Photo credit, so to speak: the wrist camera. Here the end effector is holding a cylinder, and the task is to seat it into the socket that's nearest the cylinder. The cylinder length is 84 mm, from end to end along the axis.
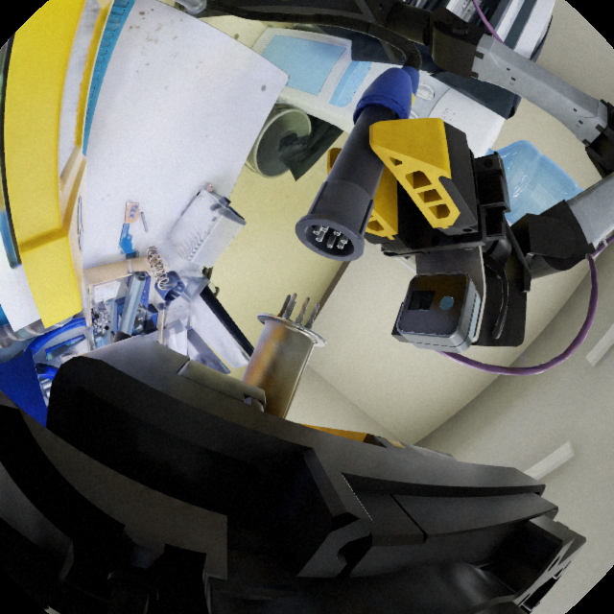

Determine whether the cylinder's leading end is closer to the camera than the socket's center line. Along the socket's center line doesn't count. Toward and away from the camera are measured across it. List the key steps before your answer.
Leading end at (304, 300), socket at (328, 241)
Gap along the axis ≈ 25.2 mm
Pushed straight in, it lands at (325, 248)
Its miss has a component of 7.3 px farther from the camera
Scale that way ≈ 1.11 px/mm
Offset = 7.3 / 1.11 = 6.6 mm
So: No
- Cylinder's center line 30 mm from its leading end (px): (275, 370)
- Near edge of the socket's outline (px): (333, 229)
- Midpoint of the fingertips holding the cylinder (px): (247, 427)
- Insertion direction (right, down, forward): [0.37, -0.89, 0.25]
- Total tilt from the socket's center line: 2°
